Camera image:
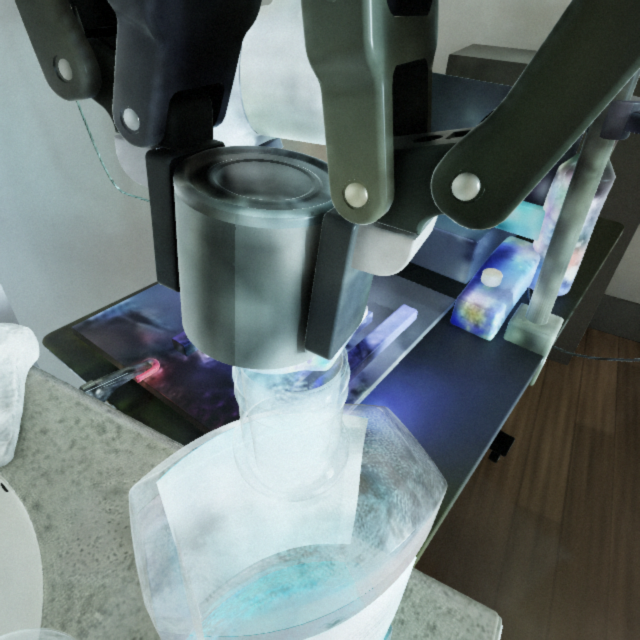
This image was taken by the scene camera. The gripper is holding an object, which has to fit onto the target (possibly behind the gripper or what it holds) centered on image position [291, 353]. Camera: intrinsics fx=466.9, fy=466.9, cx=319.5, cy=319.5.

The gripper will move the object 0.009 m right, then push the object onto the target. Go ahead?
Not yet. Swing the object's rear end 3.8 deg left, pivoting on its bottom. Then make that move, and push it straight on.

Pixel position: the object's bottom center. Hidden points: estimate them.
(260, 318)

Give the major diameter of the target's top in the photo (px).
114

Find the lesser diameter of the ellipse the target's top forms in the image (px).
76

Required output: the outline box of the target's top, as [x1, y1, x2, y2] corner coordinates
[234, 319, 347, 395]

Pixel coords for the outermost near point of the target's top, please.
(294, 396)

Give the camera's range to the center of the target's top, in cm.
14.3 cm

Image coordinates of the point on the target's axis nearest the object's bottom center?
(291, 317)

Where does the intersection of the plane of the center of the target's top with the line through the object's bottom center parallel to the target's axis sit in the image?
(262, 354)

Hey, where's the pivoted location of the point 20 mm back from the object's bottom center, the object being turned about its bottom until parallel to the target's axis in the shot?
(257, 256)
